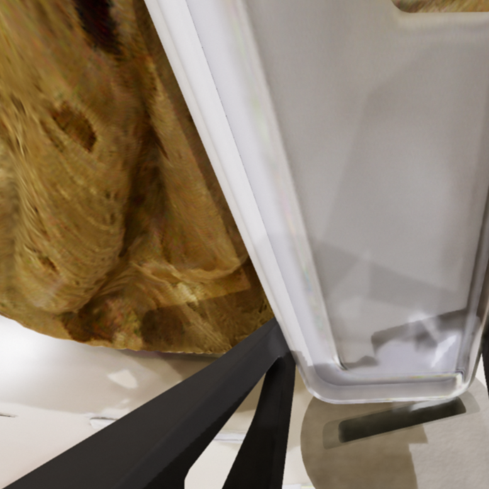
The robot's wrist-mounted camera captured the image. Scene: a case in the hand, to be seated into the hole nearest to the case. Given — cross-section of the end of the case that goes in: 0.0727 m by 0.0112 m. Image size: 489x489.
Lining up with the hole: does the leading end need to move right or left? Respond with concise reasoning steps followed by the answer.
Leading end at [391, 394], hole at [403, 417]
Gap along the axis ≈ 32.9 mm
Pushed straight in, it lands at [392, 430]
Its miss has a component of 10.6 px left
Scale that way ≈ 1.76 px/mm
Offset = 10.6 / 1.76 = 6.0 mm
So: Right
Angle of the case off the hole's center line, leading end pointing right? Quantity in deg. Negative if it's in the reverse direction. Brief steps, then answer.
Leading end at [391, 394]
50 mm back along its center line: [386, 303]
If it were straight, that would be at [389, 303]
The difference has a component of 2.6 px left
At about 2.95 px/mm, that's 2.6 / 2.95 = 0.9 mm
Its tail end leans asin(0.9 / 50) = 1° that way, so its leading end points right
So: 1
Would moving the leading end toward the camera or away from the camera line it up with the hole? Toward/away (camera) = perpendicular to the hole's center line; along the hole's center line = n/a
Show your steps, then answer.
Leading end at [391, 394], hole at [403, 417]
Gap along the axis ≈ 32.9 mm
Pushed straight in, it lands at [392, 430]
Its miss has a component of 13.5 px toward the camera
Scale that way ≈ 1.54 px/mm
Offset = 13.5 / 1.54 = 8.8 mm
So: Away
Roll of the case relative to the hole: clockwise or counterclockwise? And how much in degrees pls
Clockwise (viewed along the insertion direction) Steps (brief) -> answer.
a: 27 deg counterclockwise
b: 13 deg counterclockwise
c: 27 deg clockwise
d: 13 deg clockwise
Across its leading end, its midline runs from [330, 396] to [452, 391]
Matched to the hole, that would run from [330, 408] to [448, 381]
So it's rolled about 13° clockwise
So: d
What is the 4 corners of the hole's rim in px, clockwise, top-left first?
[336, 422], [458, 394], [467, 412], [339, 443]
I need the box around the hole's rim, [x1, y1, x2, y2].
[336, 394, 467, 443]
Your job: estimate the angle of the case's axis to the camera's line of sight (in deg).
38
